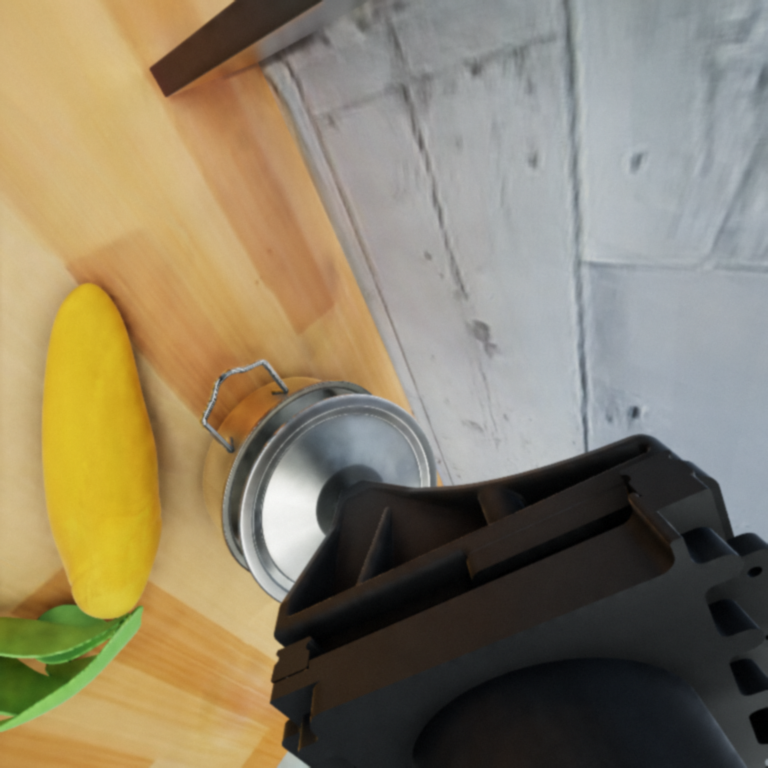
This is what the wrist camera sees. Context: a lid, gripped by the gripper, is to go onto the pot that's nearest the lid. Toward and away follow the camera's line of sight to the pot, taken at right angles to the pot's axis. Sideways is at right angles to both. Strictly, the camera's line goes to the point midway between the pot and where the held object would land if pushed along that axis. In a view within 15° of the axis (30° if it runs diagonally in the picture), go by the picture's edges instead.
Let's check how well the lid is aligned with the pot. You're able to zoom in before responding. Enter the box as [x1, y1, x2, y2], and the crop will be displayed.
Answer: [70, 290, 460, 680]
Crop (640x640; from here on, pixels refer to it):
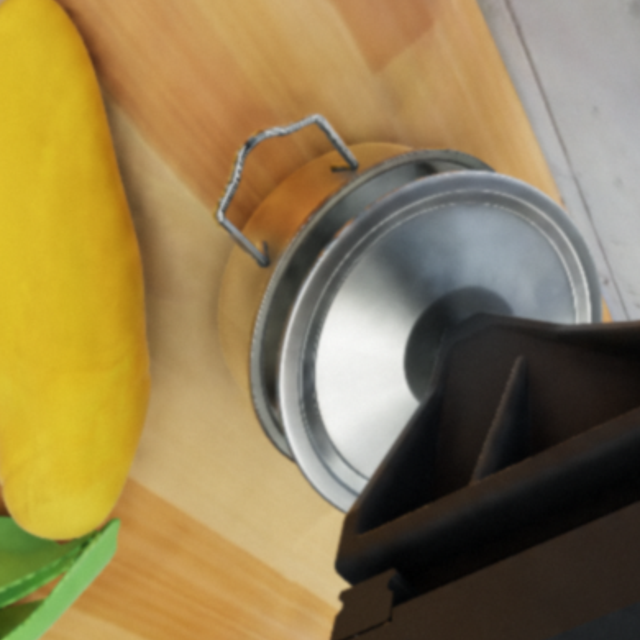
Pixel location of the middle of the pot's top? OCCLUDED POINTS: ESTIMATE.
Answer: [413, 313]
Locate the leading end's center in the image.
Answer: [458, 346]
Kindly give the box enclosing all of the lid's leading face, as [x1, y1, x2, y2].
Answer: [274, 170, 597, 524]
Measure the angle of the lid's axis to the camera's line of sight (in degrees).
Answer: 34
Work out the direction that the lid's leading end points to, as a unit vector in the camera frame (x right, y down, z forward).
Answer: [-0.53, -0.07, 0.85]
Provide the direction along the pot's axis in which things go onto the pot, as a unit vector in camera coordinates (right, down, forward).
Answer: [-0.72, -0.22, 0.66]
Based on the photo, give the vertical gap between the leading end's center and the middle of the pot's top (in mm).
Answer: 17.6
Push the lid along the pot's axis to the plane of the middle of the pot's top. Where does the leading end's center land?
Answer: [419, 322]
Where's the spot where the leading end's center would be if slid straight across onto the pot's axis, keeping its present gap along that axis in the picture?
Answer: [452, 337]
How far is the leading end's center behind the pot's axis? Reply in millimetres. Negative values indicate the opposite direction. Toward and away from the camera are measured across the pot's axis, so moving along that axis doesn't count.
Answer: 4.2
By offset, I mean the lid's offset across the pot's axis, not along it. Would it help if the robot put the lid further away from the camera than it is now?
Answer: No
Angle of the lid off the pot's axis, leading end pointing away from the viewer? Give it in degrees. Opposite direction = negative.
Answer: 18
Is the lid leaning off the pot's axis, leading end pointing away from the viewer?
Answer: yes
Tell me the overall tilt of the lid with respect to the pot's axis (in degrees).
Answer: 18
